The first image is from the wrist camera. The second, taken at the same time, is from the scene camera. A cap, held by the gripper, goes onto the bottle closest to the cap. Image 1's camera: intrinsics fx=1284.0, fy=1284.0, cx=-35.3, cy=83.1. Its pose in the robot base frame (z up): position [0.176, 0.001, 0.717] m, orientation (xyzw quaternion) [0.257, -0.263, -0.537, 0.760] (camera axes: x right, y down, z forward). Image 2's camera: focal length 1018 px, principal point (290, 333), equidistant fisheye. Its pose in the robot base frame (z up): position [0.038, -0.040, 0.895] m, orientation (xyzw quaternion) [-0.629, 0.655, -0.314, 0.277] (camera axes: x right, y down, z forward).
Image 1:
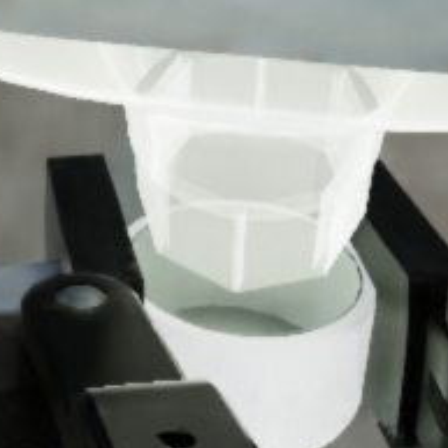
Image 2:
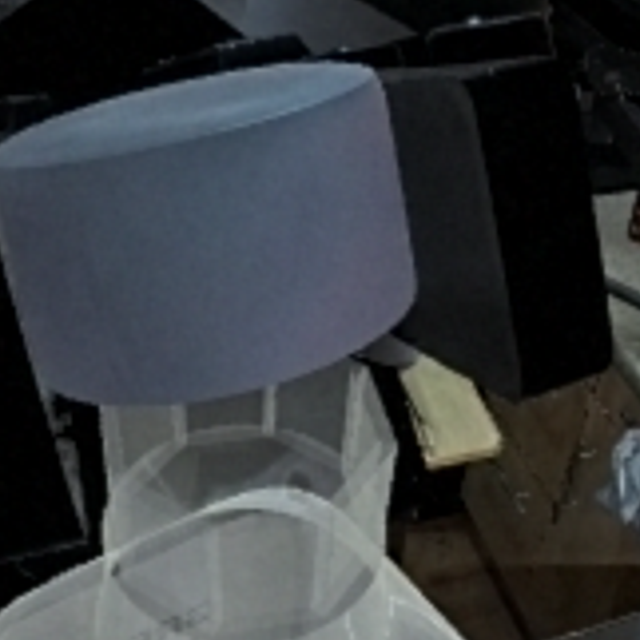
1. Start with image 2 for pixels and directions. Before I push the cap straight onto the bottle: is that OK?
Not yet. Swing the cap's tail end 12° right and 19° toward the camera, pivoting on its leading end. Move the cap 2 mm right and 2 mm toward the camera. Then push it straight on.
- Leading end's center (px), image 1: (242, 266)
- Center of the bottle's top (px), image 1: (248, 199)
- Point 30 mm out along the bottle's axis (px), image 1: (239, 339)
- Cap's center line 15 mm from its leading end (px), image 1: (232, 369)
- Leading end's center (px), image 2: (224, 315)
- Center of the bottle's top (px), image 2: (244, 420)
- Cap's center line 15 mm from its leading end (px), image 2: (181, 128)
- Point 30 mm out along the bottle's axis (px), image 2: (247, 87)
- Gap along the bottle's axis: 9 mm
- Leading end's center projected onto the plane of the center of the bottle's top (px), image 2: (225, 399)
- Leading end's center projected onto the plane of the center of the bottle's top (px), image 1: (244, 219)

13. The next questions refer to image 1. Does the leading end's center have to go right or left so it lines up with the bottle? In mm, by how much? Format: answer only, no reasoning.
0 mm
